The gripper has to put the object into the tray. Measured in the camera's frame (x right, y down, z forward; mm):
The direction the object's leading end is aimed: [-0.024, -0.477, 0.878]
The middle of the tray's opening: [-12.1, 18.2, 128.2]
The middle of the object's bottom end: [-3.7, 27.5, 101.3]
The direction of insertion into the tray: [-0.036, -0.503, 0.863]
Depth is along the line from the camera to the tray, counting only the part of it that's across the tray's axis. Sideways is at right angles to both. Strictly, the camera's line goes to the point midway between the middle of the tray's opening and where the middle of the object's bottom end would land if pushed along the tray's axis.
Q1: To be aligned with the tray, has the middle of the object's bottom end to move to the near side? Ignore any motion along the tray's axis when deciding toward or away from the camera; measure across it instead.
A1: No
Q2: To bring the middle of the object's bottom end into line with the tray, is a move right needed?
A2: No
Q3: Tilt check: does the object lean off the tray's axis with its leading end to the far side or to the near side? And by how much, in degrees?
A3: 2 deg to the far side
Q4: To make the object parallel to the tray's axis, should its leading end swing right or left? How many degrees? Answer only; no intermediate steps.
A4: 1 deg left
